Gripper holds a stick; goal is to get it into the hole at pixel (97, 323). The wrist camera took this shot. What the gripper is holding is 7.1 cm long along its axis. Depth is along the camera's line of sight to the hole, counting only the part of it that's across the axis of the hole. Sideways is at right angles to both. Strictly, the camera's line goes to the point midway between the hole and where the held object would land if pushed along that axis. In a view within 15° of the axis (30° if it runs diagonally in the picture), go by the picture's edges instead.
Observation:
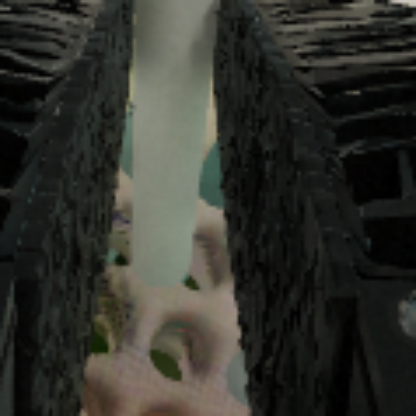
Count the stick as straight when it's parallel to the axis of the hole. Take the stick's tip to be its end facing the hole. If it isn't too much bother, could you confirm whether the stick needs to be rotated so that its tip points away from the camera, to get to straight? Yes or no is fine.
Yes

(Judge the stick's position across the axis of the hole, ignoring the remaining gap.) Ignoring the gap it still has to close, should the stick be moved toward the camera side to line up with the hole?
Yes

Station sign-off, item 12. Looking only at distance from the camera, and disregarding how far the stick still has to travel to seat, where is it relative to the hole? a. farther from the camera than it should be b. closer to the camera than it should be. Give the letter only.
a

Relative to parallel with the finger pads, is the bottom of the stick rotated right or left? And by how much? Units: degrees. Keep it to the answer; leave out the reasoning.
0 deg

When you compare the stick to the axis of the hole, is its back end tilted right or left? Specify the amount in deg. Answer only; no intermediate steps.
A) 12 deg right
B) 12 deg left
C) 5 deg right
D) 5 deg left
B

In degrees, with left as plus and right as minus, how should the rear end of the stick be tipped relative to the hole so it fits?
-12°
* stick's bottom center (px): [160, 261]
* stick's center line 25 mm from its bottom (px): [166, 164]
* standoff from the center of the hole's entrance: 22.0 mm
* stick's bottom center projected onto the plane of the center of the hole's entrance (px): [134, 304]
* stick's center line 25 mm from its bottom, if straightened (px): [198, 199]
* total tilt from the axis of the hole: 13 deg
